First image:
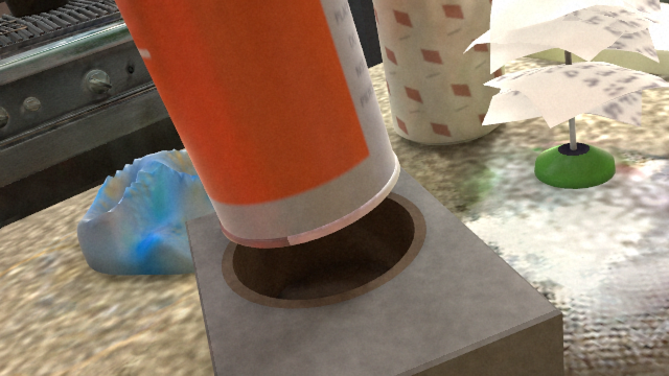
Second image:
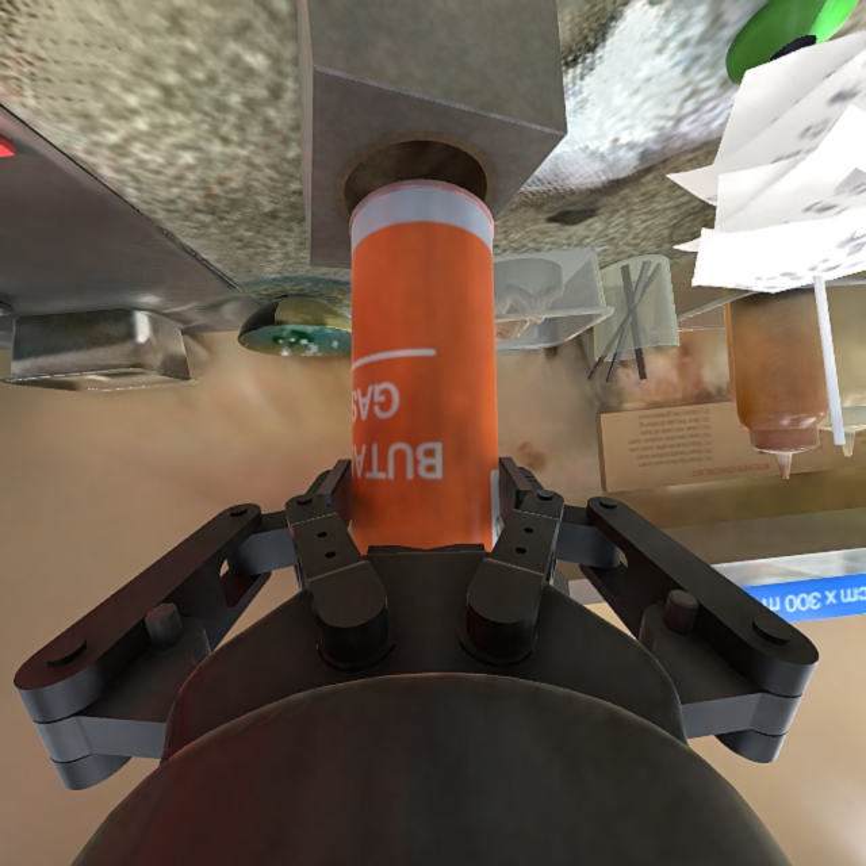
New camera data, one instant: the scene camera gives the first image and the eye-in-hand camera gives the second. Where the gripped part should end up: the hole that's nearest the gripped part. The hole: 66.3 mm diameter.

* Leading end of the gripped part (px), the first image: (309, 192)
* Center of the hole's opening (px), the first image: (322, 238)
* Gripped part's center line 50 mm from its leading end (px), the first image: (257, 58)
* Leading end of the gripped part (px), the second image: (422, 235)
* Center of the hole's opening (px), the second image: (416, 200)
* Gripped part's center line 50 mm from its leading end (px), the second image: (423, 341)
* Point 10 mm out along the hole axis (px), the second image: (418, 222)
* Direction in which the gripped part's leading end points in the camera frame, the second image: [-0.02, -1.00, 0.06]
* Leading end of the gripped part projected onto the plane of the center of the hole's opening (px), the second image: (418, 196)
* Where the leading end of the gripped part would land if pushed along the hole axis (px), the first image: (320, 234)

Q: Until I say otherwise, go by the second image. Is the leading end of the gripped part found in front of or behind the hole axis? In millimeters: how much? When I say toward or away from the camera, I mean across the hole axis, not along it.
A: In front, 2.8 mm

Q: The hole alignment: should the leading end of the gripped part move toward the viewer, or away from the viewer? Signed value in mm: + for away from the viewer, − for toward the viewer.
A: +2.8

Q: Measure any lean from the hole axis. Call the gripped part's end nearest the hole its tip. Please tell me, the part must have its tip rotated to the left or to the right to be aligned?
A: To the left.

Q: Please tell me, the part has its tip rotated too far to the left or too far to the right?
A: Too far to the right.

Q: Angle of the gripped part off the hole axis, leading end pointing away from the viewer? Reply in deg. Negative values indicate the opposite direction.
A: +5

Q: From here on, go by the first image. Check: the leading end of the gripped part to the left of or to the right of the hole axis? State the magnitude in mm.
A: Left, 0.4 mm

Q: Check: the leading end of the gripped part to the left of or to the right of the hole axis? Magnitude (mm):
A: Left, 0.4 mm
